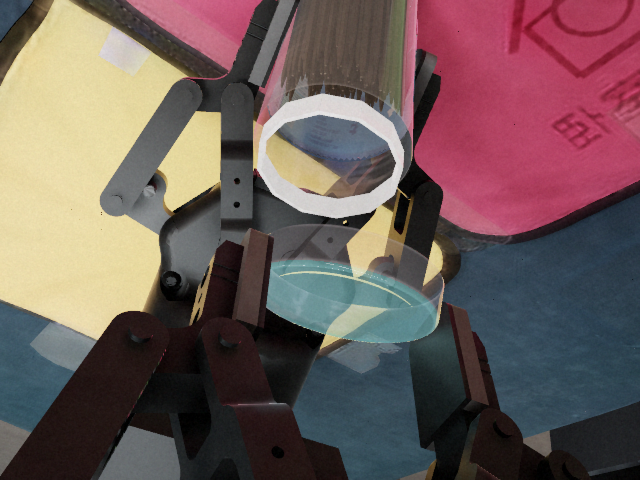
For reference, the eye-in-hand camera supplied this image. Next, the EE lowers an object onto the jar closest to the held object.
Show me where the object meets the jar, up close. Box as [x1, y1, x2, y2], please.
[210, 0, 530, 320]
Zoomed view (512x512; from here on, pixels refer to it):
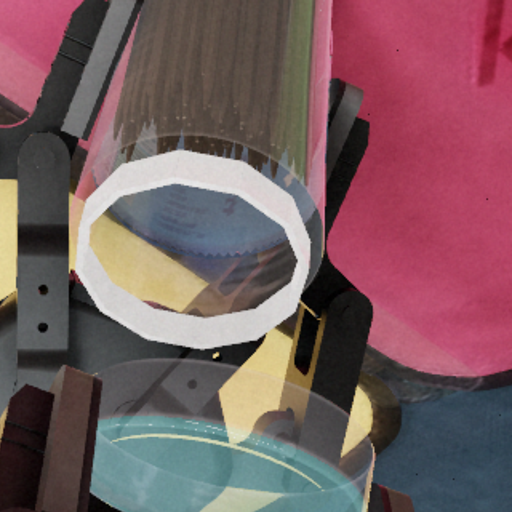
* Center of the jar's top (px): x=189, y=270
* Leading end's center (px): x=224, y=432
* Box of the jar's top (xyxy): [75, 179, 304, 348]
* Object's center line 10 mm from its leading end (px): x=212, y=482
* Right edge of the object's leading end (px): x=372, y=465
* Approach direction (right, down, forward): [0.12, -0.76, 0.64]
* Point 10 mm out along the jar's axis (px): x=184, y=305
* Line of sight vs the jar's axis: 44°
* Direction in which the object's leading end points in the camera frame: [0.22, -0.87, 0.43]
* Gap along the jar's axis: 40 mm
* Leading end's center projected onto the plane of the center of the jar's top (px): x=241, y=278
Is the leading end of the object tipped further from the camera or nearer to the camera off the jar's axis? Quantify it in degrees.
14° nearer
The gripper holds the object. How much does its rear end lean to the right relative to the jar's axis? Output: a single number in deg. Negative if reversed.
-5
